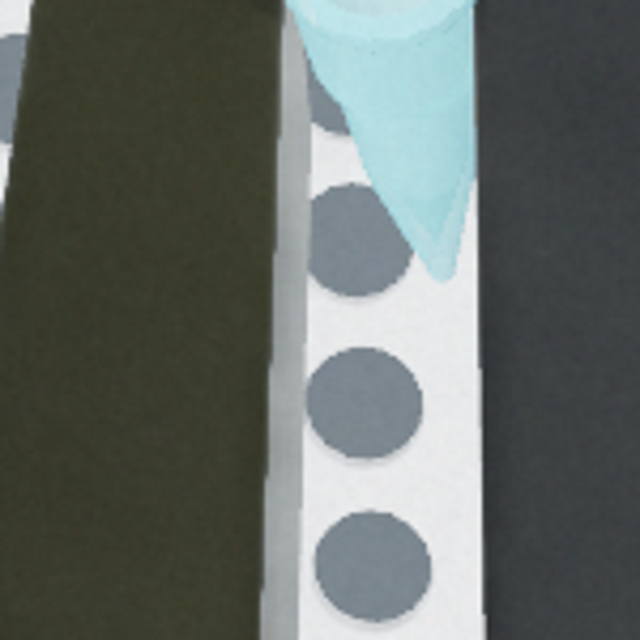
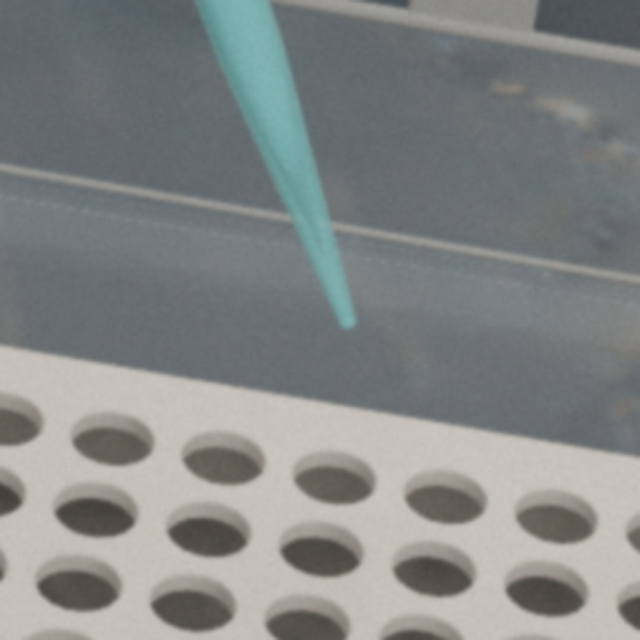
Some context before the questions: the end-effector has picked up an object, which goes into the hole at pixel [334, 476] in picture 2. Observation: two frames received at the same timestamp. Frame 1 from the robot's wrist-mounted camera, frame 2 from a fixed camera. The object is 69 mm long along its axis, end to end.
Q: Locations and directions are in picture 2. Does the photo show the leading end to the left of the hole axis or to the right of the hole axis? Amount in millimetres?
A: 1.1 mm left
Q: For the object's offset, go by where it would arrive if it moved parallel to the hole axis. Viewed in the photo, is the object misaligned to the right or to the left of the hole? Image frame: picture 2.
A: Left
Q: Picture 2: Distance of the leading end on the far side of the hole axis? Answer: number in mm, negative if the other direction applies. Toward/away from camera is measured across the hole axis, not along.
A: 6.0
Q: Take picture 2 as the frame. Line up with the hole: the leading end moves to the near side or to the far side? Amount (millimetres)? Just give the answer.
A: 6.0 mm to the near side
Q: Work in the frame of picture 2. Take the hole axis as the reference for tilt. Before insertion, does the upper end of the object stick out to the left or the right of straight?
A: left
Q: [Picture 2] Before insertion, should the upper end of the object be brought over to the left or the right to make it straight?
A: right
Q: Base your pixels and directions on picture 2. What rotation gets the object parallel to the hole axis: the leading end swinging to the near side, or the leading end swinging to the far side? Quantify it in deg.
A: 0°
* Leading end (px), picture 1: [442, 269]
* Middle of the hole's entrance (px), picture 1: [354, 244]
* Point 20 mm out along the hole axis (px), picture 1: [338, 318]
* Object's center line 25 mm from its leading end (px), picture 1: [424, 172]
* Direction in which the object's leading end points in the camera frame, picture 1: [0.10, 0.43, 0.90]
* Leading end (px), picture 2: [348, 323]
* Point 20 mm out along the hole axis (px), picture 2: [363, 308]
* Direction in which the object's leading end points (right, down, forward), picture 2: [0.27, 0.79, 0.54]
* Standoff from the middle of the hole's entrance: 13.4 mm
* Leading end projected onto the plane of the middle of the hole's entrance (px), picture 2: [329, 435]
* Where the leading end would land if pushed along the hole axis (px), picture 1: [446, 222]
